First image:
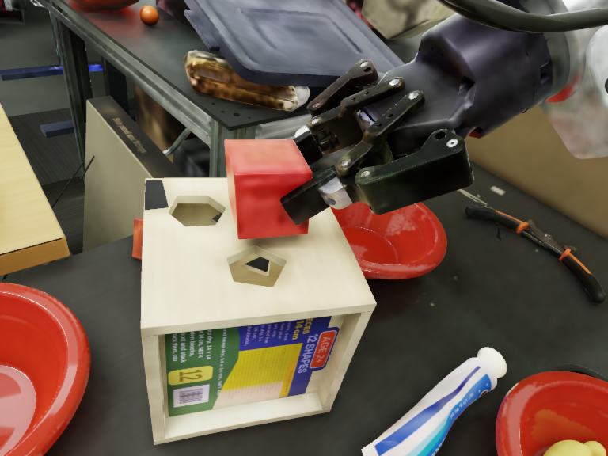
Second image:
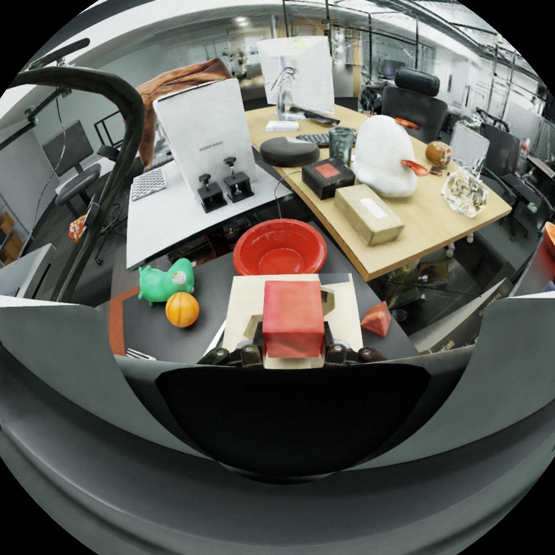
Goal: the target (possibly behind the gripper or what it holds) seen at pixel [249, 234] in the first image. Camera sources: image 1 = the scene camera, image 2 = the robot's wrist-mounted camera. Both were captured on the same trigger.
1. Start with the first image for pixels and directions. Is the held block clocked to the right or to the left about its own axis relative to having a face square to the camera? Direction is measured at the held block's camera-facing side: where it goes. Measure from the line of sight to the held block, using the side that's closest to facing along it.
Right
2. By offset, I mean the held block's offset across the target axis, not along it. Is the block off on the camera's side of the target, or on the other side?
the other side
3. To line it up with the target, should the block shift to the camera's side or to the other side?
the camera's side
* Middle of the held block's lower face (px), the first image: x=267, y=215
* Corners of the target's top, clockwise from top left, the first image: x=143, y=177, x=316, y=176, x=379, y=303, x=139, y=328
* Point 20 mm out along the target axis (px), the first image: x=252, y=211
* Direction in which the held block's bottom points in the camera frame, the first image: [-0.14, 0.76, 0.63]
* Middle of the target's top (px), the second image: x=291, y=329
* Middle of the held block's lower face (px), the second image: x=293, y=334
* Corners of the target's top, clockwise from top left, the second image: x=233, y=275, x=351, y=272, x=368, y=395, x=215, y=394
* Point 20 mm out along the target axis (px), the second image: x=291, y=321
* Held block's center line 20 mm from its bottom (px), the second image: x=292, y=325
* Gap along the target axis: 14.6 mm
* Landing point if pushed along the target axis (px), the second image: x=293, y=339
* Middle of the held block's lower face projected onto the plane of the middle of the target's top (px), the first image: x=264, y=231
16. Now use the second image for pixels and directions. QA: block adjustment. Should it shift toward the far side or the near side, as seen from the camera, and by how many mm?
Far side, 11.2 mm
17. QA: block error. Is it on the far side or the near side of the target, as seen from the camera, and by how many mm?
Near side, 11.2 mm
